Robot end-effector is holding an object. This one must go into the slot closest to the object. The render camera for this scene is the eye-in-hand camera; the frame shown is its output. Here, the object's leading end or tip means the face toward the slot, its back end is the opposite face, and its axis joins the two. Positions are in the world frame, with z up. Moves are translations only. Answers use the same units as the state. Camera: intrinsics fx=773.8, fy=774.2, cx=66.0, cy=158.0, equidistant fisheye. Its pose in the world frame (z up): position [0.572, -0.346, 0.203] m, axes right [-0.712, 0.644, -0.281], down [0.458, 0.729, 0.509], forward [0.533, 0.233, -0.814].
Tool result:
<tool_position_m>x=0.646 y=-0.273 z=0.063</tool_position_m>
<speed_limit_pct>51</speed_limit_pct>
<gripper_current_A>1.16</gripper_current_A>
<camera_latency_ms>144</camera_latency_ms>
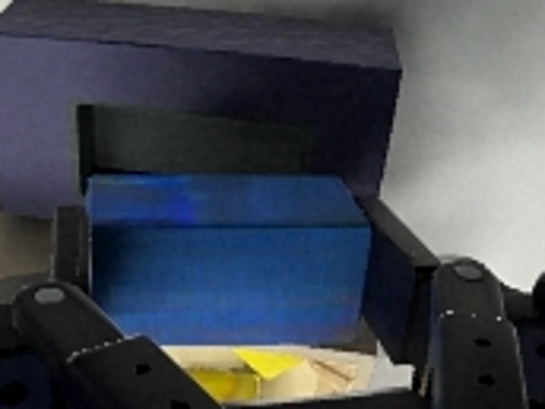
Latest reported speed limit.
51%

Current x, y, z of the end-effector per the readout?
x=0.646 y=-0.273 z=0.063
